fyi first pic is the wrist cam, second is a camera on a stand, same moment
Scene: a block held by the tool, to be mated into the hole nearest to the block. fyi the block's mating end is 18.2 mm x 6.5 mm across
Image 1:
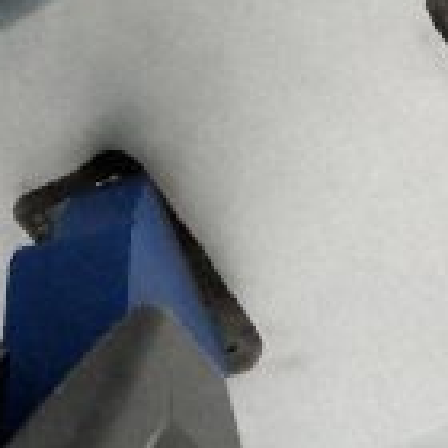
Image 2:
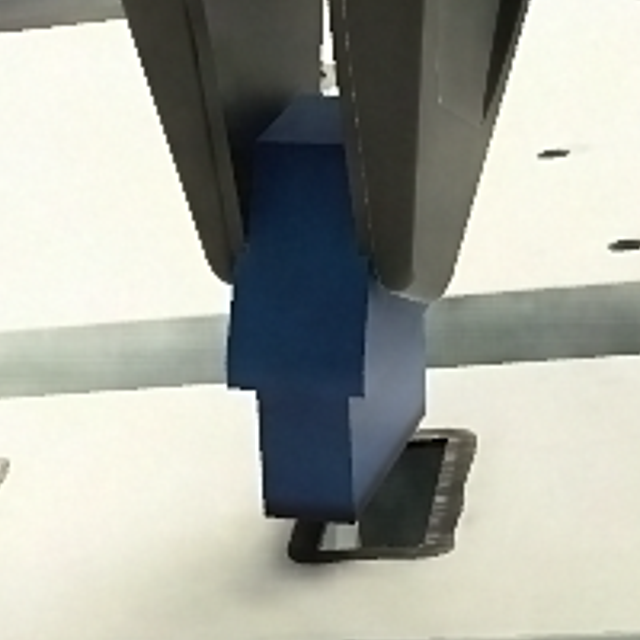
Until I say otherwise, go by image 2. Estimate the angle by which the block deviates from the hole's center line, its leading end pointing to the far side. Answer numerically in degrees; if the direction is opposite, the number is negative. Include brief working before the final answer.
Leading end at [347, 463]
20 mm back along its center line: [335, 196]
If it were straight, that would be at [319, 192]
The difference has a component of 5.0 px to the near side
At about 4.28 px/mm, that's 5.0 / 4.28 = 1.2 mm
Its back end leans asin(1.2 / 20) = 3° that way, so its leading end points to the far side
Final answer: 3
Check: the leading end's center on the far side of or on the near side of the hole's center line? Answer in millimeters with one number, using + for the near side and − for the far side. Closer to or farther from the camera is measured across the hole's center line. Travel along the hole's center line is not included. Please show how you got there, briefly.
Image 2: leading end at [347, 463], hole at [384, 492]
Image 1: leading end at [152, 278], hole at [142, 281]
Let g be the gap along the axis, d the offset away from image 2's camera, and s the offset to the right in image 2
s ≈ -2.4 mm
In image 2 it looks 2.3 mm out along the axis: 0.92 g + 0.39 d = 2.3
In image 1 it looks 0.8 mm across the axis (right is positive): 0.76 d - 0.65 s = 0.8
Solving: g = 2.9 mm, d = -1.0 mm
Final answer: 1.0
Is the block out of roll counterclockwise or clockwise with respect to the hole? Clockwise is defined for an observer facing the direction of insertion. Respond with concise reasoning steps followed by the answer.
Across its leading end, its midline runs from [304, 460] to [391, 467]
Matched to the hole, that would run from [302, 463] to [393, 463]
So it's rolled about 10° clockwise
Final answer: Clockwise
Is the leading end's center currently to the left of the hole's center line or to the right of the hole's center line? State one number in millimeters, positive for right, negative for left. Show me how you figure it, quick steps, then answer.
Leading end at [347, 463], hole at [384, 492]
Gap along the axis ≈ 3.0 mm
Pushed straight in, it lands at [351, 501]
Its miss has a component of 33.8 px left
Scale that way ≈ 14.07 px/mm
Offset = 33.8 / 14.07 = 2.4 mm
Final answer: -2.4
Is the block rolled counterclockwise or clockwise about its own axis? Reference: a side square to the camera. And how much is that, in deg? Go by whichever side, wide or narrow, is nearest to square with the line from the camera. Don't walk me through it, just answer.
Clockwise, 18°
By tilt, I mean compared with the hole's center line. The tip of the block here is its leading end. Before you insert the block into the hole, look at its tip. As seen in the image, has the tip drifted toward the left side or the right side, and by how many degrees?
The left side, 3 degrees
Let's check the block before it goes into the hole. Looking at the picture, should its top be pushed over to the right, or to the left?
Left
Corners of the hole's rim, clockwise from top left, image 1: [38, 213], [117, 172], [240, 347], [164, 381]
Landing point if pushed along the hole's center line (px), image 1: [156, 258]
